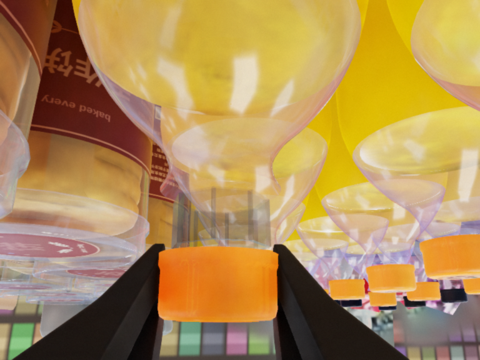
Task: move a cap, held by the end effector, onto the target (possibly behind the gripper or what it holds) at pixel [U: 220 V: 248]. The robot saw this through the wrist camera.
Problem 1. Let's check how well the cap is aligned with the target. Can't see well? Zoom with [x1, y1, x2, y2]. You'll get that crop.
[140, 160, 340, 360]
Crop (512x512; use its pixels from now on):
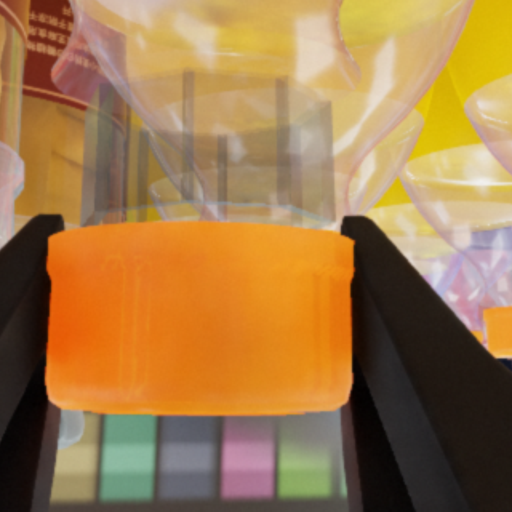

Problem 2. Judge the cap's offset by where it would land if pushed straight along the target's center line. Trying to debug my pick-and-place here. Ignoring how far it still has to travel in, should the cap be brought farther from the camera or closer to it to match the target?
Closer

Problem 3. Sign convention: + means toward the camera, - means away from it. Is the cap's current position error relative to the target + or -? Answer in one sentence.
The error is -.

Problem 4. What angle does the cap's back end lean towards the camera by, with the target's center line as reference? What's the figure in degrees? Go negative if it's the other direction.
-1

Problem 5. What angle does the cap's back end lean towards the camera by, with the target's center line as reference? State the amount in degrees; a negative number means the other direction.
-1

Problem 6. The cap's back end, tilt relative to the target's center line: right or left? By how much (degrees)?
left, 1 degree

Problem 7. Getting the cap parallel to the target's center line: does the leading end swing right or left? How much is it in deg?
left, 1 degree
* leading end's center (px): (202, 244)
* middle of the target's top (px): (206, 225)
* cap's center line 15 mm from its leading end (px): (199, 397)
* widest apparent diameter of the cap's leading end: 307 px
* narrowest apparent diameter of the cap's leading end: 41 px
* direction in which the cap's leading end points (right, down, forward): [0.01, -0.95, 0.31]
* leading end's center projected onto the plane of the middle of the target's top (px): (202, 229)
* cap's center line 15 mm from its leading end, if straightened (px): (201, 397)
